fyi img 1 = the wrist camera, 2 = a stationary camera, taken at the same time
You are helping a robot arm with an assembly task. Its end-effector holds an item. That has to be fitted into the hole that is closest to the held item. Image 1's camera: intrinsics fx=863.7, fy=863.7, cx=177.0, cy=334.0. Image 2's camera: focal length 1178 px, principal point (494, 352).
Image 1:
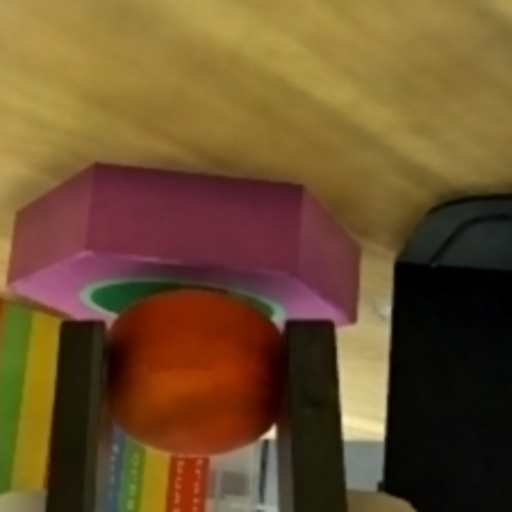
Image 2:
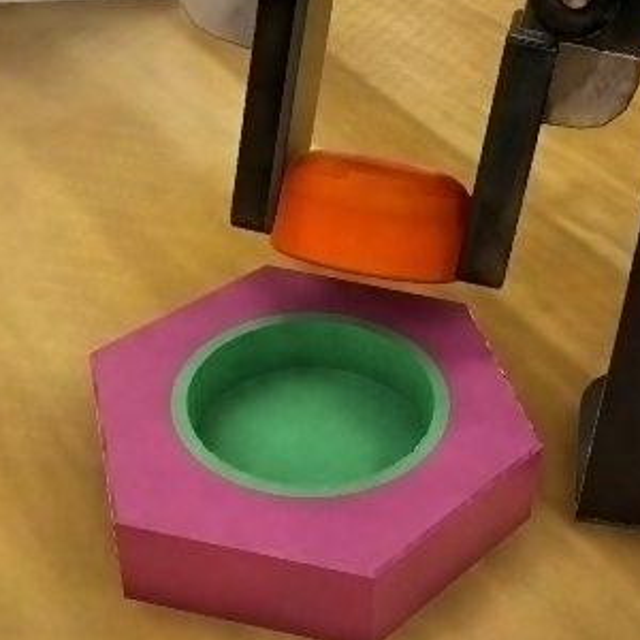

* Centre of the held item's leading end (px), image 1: (195, 346)
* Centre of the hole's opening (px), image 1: (182, 307)
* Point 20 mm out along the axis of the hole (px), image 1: (172, 410)
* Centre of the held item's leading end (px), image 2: (366, 261)
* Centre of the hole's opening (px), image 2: (312, 396)
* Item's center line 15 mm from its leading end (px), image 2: (383, 162)
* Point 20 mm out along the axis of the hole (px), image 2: (314, 284)
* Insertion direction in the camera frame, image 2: [-0.11, 0.77, 0.63]
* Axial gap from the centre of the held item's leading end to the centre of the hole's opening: 11.1 mm
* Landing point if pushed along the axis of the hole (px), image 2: (363, 319)
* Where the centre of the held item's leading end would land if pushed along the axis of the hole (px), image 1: (201, 282)

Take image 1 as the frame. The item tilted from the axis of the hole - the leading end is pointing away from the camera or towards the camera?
Away

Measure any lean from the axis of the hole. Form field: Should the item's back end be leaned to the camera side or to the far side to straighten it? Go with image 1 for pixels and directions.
The back end should be leaned 28° to the far side.

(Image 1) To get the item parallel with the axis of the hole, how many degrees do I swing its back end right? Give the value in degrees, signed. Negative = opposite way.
-2

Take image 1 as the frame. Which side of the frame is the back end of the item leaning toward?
Right

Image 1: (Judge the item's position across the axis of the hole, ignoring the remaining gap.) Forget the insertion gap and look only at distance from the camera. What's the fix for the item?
Move it away from the camera.

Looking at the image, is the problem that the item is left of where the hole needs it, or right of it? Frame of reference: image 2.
It's right of it.

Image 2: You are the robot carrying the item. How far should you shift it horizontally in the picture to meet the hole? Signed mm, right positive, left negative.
-7.2 mm

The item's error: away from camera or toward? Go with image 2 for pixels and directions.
Away from the camera.
